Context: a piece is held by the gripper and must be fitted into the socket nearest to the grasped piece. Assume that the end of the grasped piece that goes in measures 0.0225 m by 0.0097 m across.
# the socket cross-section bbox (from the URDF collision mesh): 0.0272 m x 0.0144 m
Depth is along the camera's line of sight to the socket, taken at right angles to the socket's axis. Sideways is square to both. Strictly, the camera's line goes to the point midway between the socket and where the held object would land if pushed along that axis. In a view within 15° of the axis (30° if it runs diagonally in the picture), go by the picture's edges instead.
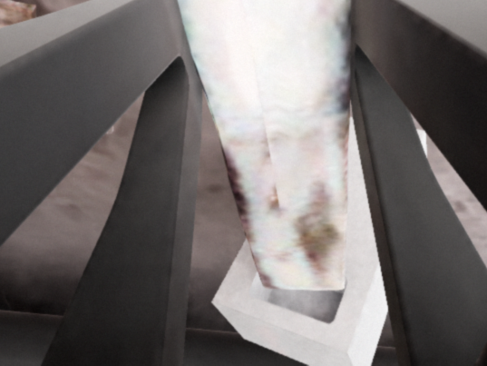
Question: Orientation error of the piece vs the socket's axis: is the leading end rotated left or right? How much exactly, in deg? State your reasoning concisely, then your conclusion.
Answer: Leading end at [303, 275]
50 mm back along its center line: [285, 152]
If it were straight, that would be at [249, 165]
The difference has a component of 37.5 px right
At about 5.17 px/mm, that's 37.5 / 5.17 = 7.3 mm
Its back end leans asin(7.3 / 50) = 8° that way, so its leading end points left
Final answer: Left, 8 degrees

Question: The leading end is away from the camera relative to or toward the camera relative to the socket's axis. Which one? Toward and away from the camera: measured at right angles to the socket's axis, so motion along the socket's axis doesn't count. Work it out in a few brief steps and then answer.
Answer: Leading end at [303, 275], socket at [297, 285]
Gap along the axis ≈ 9.8 mm
Pushed straight in, it lands at [311, 290]
Its miss has a component of 11.5 px toward the camera
Scale that way ≈ 3.3 px/mm
Offset = 11.5 / 3.3 = 3.5 mm
Final answer: Toward

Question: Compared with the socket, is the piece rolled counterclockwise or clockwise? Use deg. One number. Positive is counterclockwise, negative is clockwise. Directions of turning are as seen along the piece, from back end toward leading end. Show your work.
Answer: Across its leading end, its midline runs from [264, 274] to [343, 277]
Matched to the socket, that would run from [268, 262] to [340, 289]
So it's rolled about 19° counterclockwise
Final answer: 19

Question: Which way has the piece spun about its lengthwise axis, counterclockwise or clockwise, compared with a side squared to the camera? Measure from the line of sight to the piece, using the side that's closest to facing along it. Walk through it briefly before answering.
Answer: Across its leading end, its midline runs from [264, 274] to [343, 277]
Square to the camera, that would run from [264, 283] to [342, 268]
So it's rolled about 14° clockwise
Final answer: Clockwise

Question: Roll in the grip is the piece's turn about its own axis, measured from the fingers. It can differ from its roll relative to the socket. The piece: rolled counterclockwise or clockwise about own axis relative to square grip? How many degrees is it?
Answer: Clockwise, 9 degrees

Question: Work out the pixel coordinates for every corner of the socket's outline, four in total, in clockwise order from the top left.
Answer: [268, 250], [350, 276], [331, 326], [245, 294]

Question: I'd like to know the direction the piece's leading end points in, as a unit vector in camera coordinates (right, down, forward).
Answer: [0.03, 0.73, 0.68]

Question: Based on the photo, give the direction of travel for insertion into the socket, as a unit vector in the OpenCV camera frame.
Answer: [0.17, 0.68, 0.71]

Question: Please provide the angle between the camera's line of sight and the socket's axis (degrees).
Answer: 27 degrees
